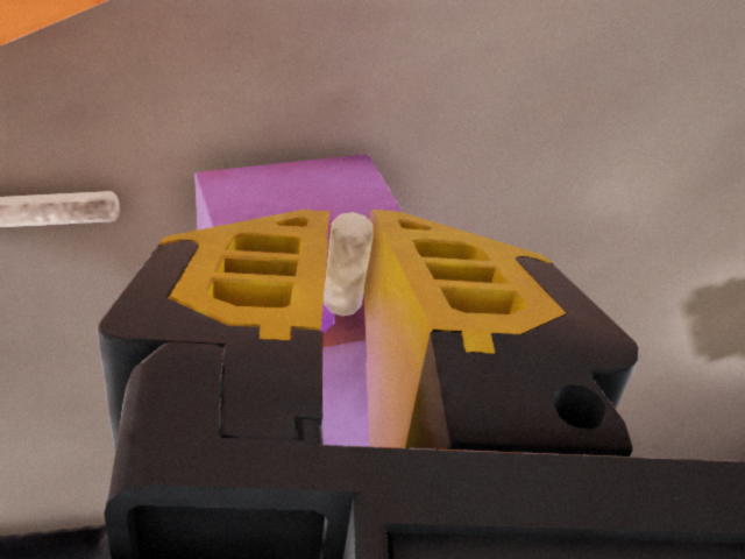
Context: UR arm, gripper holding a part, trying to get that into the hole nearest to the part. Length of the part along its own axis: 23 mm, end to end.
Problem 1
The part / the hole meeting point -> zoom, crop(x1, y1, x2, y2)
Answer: crop(230, 140, 460, 370)
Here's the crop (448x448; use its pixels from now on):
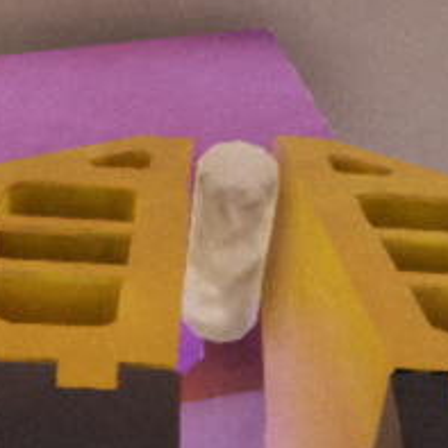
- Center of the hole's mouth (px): (146, 340)
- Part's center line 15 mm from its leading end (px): (231, 221)
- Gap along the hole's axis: 4 mm

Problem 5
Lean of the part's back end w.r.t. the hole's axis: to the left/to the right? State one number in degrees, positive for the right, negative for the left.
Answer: 1
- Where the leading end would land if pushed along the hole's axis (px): (214, 349)
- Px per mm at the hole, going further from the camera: 6.6

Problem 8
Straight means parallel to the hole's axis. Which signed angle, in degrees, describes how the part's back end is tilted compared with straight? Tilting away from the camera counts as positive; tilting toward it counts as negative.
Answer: -8°

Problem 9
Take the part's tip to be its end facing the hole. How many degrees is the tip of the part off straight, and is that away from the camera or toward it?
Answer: 8°, away from the camera
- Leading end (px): (218, 318)
